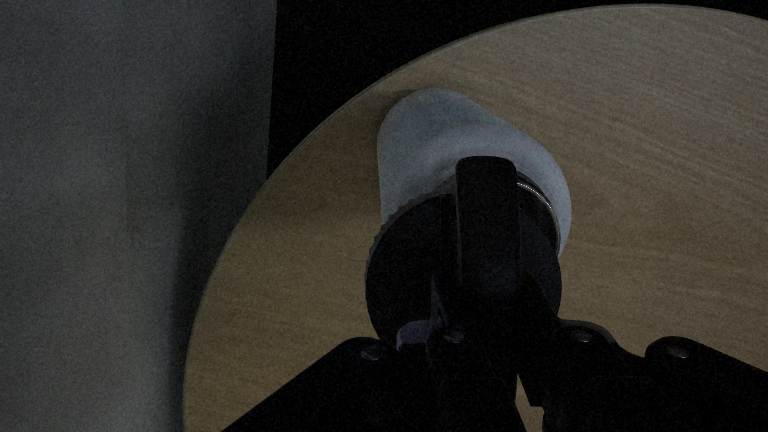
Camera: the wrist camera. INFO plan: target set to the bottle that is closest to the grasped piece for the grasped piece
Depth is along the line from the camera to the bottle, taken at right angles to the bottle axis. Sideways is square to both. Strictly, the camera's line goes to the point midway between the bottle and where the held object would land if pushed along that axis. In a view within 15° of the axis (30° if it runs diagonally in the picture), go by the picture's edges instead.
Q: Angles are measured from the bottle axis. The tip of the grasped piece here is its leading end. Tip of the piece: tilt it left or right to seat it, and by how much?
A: Right by 4.7°
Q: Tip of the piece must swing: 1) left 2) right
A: 2
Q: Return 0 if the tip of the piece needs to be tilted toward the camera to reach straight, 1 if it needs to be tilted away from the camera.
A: 0
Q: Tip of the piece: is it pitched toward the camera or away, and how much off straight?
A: Away, 9.5°
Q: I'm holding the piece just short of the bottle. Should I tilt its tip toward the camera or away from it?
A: Toward the camera.
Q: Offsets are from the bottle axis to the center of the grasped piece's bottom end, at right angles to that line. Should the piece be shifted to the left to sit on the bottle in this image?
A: No
